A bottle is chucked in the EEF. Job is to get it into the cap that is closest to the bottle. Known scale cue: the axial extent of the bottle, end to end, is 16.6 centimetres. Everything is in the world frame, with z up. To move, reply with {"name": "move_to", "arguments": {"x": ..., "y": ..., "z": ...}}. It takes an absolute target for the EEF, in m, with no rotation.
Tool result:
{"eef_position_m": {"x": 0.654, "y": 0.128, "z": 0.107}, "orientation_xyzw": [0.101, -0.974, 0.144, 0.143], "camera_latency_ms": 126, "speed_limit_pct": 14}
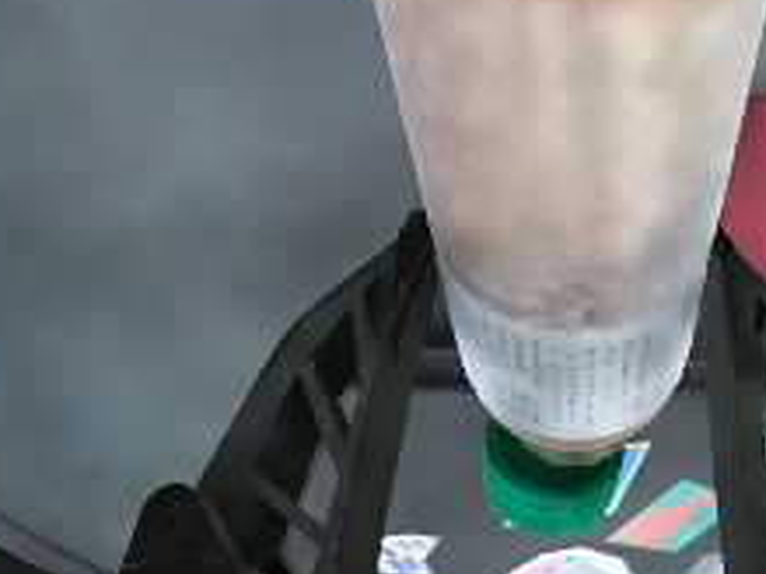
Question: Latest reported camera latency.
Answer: 126 ms
